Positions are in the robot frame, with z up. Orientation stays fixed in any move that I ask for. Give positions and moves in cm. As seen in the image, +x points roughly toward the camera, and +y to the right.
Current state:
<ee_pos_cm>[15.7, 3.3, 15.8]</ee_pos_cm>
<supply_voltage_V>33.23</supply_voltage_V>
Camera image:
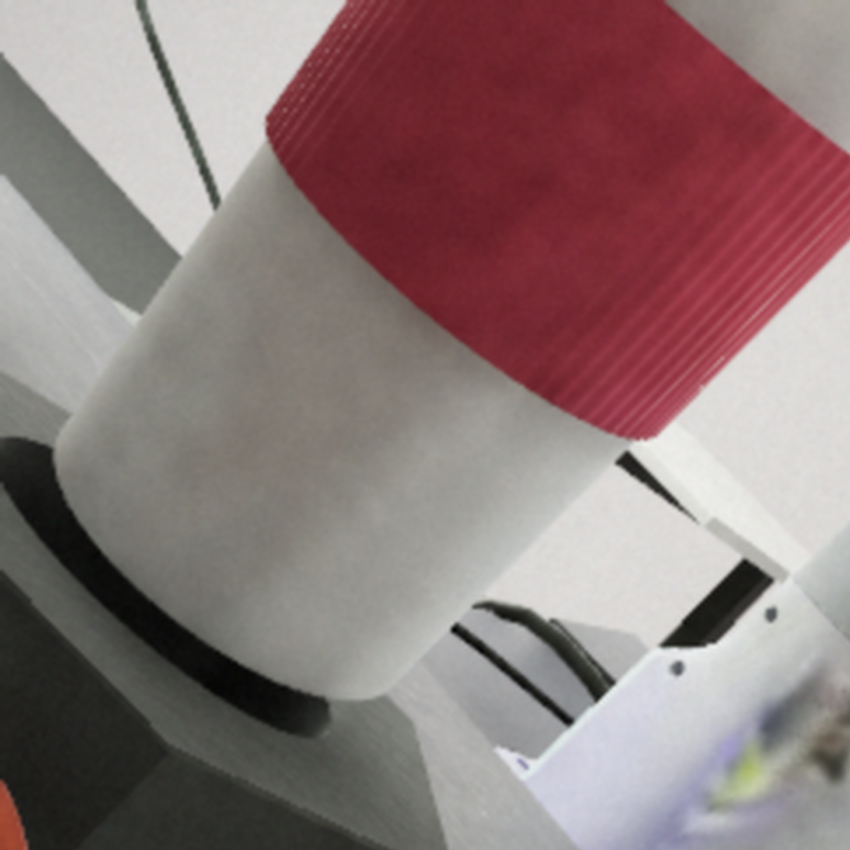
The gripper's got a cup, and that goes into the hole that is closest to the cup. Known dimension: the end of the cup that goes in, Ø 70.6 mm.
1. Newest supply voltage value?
33.23 V
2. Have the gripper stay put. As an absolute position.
[15.7, 3.3, 15.8]
